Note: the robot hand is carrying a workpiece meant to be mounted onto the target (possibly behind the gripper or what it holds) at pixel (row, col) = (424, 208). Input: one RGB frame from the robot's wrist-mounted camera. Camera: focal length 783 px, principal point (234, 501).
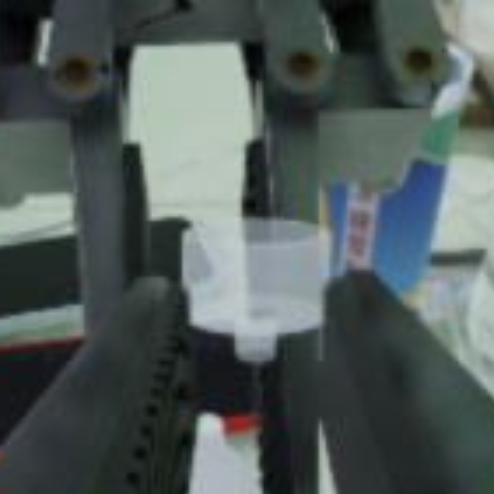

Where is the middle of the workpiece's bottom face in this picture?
(255, 356)

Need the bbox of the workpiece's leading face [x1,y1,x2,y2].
[236, 350, 274, 362]

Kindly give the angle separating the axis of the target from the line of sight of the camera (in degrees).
45

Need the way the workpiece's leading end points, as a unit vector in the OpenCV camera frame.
[0.00, 0.87, 0.49]

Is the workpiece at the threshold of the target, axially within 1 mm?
no

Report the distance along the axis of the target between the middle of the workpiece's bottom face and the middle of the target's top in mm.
15.2 mm

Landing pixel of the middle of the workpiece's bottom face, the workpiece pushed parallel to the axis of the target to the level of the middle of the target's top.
(253, 432)

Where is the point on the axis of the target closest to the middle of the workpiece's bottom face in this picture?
(205, 348)

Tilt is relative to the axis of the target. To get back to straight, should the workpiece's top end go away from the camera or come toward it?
Toward
